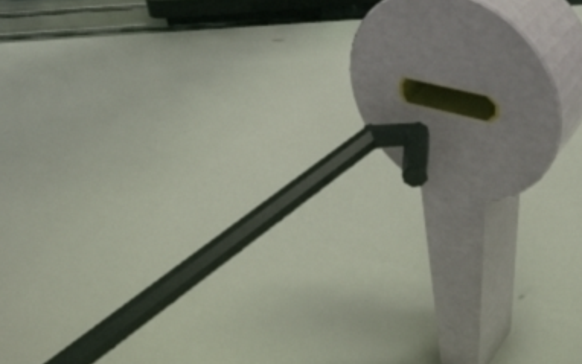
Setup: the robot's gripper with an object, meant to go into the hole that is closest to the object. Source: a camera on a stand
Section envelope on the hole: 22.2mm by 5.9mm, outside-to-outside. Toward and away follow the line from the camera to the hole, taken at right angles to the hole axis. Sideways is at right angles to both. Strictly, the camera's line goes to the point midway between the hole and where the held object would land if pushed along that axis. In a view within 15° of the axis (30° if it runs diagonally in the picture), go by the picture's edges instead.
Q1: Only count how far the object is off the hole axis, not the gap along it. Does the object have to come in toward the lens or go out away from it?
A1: out
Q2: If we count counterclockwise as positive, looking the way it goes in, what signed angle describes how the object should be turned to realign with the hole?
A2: -5°
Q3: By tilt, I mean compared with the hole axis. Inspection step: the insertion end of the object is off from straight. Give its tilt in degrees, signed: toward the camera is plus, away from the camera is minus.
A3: 16°
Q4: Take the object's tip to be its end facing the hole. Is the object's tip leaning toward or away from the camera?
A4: It's leaning toward the camera.
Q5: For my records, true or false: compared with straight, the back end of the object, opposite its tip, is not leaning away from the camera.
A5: False
